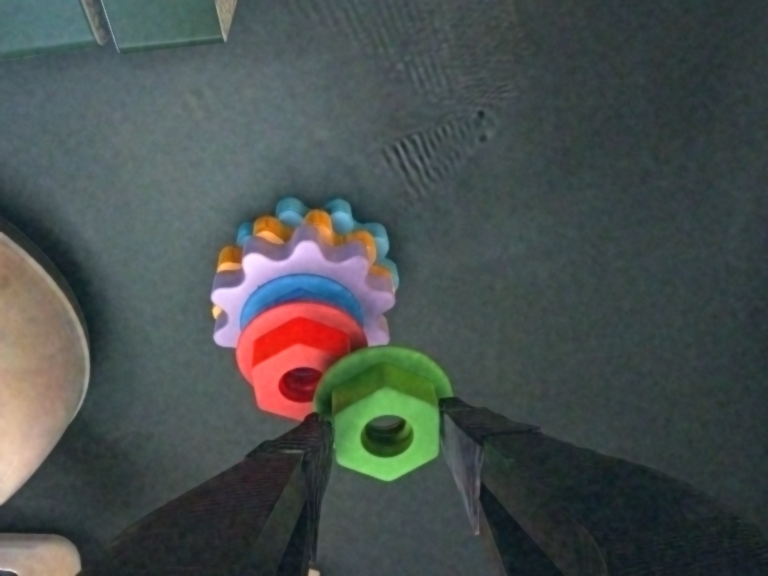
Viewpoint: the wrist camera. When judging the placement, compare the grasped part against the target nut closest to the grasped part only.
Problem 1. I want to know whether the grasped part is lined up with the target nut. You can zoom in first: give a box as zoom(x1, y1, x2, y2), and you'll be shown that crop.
zoom(140, 140, 540, 540)
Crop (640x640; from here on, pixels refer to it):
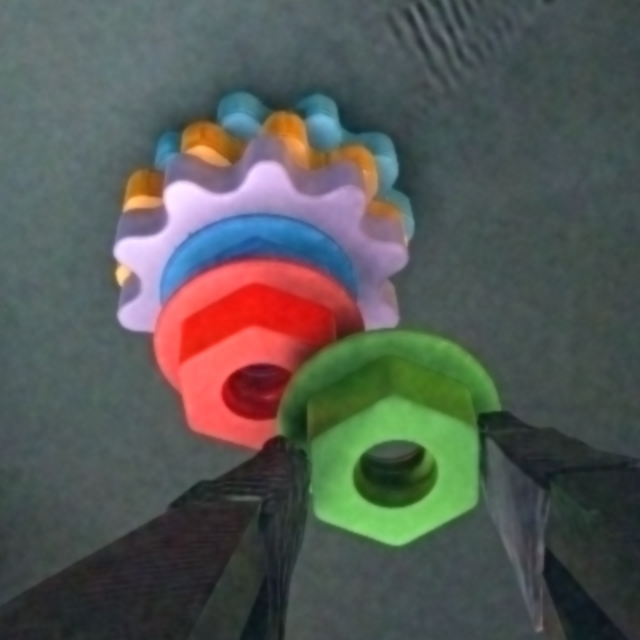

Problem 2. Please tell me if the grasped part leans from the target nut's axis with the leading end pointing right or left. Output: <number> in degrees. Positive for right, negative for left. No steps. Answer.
1

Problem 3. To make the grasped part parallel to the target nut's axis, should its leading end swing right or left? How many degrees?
1 degree left

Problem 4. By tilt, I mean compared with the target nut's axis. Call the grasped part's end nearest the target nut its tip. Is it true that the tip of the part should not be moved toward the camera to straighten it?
No

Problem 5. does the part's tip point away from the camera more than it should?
yes

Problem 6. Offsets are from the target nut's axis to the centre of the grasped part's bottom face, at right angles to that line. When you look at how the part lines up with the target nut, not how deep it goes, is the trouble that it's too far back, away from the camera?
Yes
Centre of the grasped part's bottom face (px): (388, 420)
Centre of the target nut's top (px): (261, 394)
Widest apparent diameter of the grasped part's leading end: 223 px
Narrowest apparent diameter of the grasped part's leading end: 182 px
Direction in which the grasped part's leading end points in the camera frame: [-0.08, -0.44, 0.90]
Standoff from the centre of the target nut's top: 5 mm
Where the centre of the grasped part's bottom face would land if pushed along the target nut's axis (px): (385, 398)
